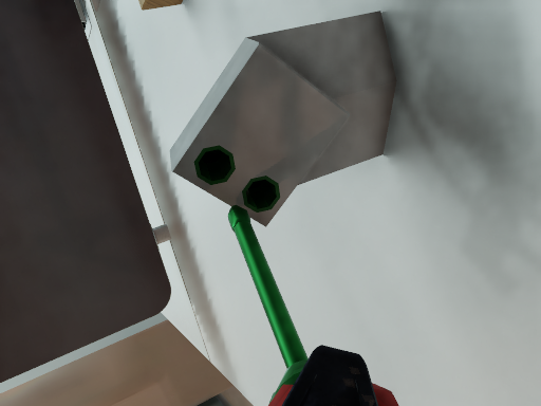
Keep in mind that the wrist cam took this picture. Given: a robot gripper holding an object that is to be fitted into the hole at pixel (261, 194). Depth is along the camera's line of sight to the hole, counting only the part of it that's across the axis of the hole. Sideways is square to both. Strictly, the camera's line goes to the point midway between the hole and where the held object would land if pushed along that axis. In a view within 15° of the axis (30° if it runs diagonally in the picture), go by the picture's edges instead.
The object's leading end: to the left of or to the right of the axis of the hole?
Left

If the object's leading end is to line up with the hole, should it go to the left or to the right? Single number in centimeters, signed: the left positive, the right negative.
-0.94

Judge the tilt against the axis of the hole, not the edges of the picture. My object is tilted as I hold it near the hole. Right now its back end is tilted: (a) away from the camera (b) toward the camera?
a

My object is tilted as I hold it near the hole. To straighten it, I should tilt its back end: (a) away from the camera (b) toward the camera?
b
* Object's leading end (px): (234, 207)
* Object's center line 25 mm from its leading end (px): (259, 268)
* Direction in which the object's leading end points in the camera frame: [-0.32, -0.66, 0.68]
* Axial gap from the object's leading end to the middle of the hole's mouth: 0.19 cm
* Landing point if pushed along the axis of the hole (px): (233, 205)
